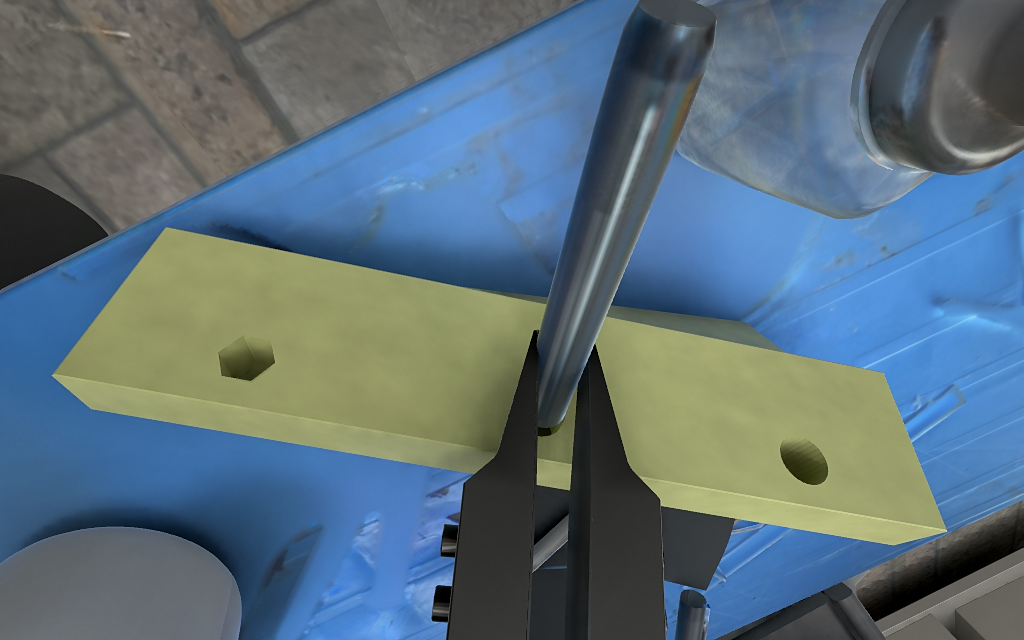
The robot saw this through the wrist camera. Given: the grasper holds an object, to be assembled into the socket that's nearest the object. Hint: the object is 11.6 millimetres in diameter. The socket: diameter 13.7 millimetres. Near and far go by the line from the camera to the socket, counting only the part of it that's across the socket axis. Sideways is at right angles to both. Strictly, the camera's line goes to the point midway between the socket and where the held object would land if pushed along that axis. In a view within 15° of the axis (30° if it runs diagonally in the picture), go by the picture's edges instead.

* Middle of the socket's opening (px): (539,411)
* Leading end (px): (543,406)
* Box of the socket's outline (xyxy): [513, 387, 565, 436]
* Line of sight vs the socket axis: 28.5°
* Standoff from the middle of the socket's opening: 3.8 mm
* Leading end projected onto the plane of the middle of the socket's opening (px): (539,413)
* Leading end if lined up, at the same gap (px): (542,404)
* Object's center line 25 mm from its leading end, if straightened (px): (570,355)

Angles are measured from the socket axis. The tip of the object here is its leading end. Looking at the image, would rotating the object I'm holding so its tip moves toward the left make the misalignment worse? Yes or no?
No

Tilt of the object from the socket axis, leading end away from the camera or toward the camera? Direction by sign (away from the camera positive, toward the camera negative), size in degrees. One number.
-0.5
